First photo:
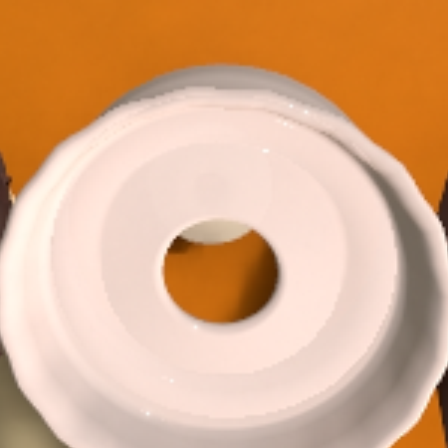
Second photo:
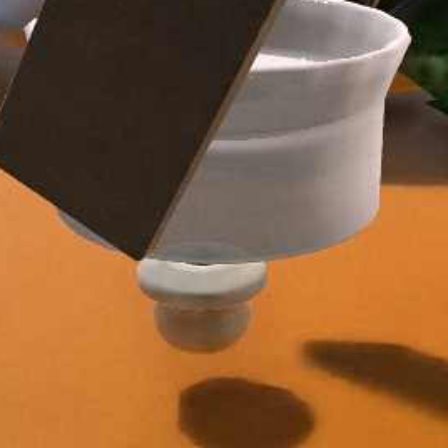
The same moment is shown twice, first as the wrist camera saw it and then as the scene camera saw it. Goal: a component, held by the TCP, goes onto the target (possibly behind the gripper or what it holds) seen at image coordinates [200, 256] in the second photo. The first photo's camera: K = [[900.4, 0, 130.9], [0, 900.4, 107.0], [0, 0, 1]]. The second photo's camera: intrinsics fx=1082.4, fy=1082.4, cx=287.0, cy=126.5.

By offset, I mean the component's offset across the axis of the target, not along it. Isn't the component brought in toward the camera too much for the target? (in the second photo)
No
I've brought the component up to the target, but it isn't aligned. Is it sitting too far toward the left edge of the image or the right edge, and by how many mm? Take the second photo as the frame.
The right edge, 2.4 mm
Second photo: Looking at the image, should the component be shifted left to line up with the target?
Yes
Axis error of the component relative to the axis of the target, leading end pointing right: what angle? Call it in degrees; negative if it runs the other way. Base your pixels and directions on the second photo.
0
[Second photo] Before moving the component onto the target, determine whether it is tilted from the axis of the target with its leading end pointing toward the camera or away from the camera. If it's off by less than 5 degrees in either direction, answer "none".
none
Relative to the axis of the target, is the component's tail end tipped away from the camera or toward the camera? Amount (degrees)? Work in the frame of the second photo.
1 degree toward
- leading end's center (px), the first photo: [221, 224]
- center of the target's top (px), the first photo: [209, 188]
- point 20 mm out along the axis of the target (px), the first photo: [207, 249]
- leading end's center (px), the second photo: [218, 198]
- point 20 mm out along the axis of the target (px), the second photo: [199, 109]
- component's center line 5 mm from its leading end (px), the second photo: [218, 161]
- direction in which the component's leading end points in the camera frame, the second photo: [-0.02, 0.95, 0.30]
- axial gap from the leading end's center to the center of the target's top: 7.8 mm
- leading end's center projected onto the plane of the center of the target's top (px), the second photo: [218, 253]
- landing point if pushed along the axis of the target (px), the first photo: [221, 202]
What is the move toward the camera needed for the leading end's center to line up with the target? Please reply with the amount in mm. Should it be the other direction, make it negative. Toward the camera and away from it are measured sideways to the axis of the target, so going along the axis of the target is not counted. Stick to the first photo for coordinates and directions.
1.9
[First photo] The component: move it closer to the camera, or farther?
Closer
